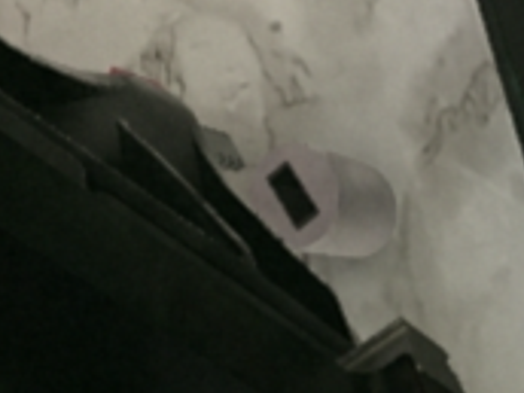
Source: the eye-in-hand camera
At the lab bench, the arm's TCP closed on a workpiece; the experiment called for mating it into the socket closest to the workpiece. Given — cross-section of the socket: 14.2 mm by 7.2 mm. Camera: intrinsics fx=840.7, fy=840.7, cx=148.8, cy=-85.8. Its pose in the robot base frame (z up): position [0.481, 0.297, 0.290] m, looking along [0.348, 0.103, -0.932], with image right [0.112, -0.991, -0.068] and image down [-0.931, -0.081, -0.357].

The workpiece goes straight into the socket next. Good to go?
No. Move the workpiece 6.8 mm down in the image. Then slide it straight in.
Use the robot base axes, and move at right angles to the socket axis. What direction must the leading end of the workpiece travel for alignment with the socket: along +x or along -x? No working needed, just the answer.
-x
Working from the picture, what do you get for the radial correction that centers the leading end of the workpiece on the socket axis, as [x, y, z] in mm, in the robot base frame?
[-6.9, -0.3, 0.2]
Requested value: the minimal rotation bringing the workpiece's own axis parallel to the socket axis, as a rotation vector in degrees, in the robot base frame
[-1, 0, 0]
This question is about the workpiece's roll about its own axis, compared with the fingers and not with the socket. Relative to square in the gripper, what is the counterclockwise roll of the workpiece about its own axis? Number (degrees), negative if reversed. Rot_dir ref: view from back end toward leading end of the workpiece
1
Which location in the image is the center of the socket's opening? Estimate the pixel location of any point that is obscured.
(292,194)
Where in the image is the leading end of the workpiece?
(238,154)
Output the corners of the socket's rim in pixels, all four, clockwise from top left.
(269,180), (288,164), (316,209), (296,226)
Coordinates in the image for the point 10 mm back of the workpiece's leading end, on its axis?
(217,148)
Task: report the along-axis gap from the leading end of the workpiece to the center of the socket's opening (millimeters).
27.2 mm
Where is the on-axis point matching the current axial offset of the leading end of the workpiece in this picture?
(238,183)
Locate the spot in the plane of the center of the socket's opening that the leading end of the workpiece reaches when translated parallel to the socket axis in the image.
(292,168)
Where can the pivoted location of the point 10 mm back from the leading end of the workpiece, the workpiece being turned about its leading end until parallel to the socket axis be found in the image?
(216,148)
